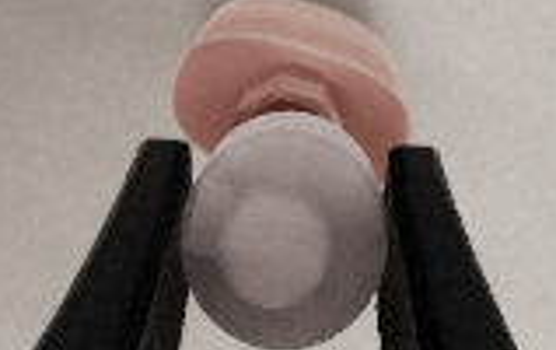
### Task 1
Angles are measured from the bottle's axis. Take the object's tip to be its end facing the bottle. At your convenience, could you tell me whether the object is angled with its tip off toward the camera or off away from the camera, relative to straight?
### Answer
Away

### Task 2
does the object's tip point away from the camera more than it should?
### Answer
yes

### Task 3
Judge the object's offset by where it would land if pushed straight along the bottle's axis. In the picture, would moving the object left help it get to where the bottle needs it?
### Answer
Yes

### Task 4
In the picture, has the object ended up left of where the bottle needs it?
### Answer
No
